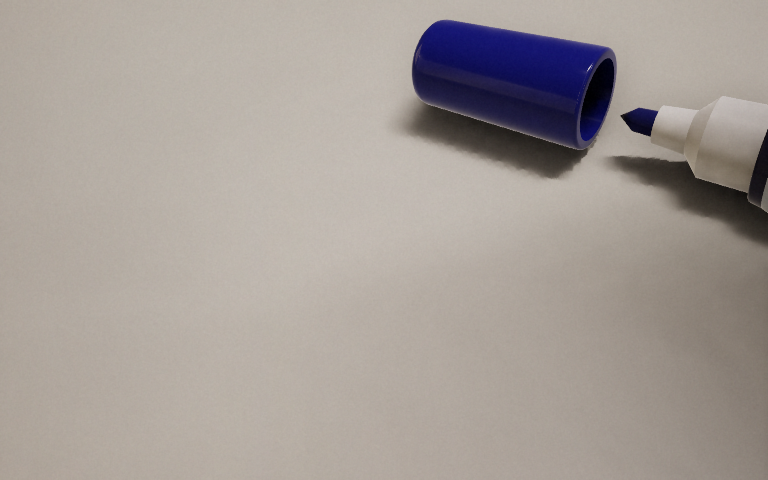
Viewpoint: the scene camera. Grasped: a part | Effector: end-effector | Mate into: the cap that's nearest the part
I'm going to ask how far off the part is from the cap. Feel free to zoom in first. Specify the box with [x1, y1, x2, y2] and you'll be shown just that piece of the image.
[488, 0, 768, 280]
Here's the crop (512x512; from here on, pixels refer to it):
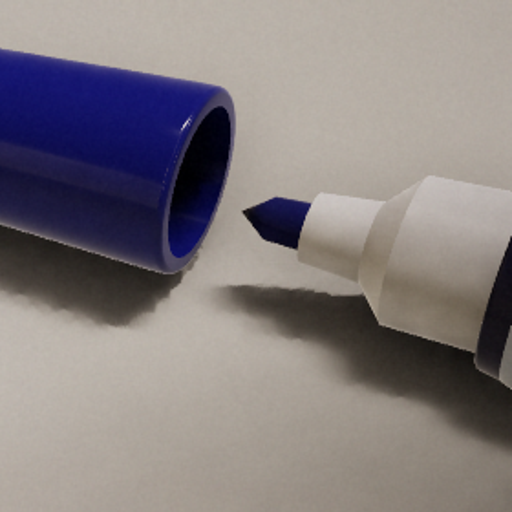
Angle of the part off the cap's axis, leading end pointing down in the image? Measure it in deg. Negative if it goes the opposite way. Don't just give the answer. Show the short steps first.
Leading end at [241, 211]
20 mm back along its center line: [450, 262]
If it were straight, that would be at [450, 262]
The difference has a component of 0.1 px down in the image
At about 11.13 px/mm, that's 0.1 / 11.13 = 0.0 mm
Its back end leans asin(0.0 / 20) = 0° that way
Answer: 0
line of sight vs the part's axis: 75 degrees
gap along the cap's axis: 4.8 mm
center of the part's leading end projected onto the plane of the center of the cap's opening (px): [195, 200]
